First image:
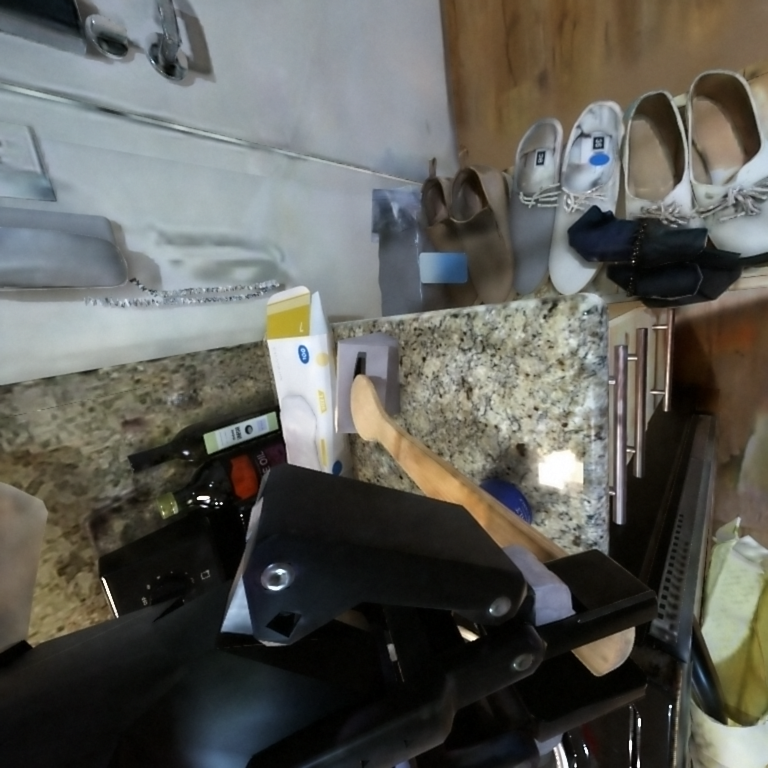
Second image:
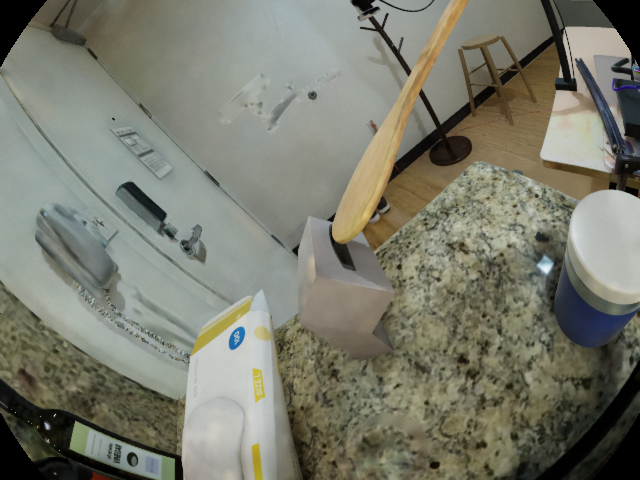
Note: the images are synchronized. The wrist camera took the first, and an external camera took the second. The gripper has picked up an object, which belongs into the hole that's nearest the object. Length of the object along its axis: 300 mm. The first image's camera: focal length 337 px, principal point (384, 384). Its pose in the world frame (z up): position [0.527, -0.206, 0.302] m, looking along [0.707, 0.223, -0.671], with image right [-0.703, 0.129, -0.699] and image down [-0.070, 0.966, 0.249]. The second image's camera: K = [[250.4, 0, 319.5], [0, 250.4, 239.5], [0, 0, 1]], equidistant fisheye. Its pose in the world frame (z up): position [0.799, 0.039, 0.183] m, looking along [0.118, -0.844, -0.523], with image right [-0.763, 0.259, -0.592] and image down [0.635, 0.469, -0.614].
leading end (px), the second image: (334, 237)

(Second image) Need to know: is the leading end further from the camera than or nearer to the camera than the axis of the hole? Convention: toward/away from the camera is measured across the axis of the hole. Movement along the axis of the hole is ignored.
nearer

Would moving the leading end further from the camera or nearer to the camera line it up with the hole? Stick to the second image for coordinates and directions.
further
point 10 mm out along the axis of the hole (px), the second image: (342, 232)
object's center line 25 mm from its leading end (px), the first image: (358, 402)

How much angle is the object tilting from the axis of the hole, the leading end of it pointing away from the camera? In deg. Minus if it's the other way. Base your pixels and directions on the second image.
-2

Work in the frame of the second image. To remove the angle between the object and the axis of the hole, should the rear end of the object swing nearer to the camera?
yes
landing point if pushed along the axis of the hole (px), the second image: (331, 247)
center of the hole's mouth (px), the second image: (338, 243)
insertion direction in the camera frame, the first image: [-0.18, -0.20, 0.96]
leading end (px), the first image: (352, 396)
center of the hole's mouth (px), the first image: (358, 386)

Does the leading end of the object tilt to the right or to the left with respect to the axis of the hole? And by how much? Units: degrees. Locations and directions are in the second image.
9° left
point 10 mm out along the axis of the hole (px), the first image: (359, 388)
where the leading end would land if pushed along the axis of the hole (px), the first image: (351, 395)
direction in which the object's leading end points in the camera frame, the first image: [-0.33, -0.21, 0.92]
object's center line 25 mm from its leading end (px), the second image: (350, 208)
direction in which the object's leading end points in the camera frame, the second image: [-0.44, 0.82, 0.37]
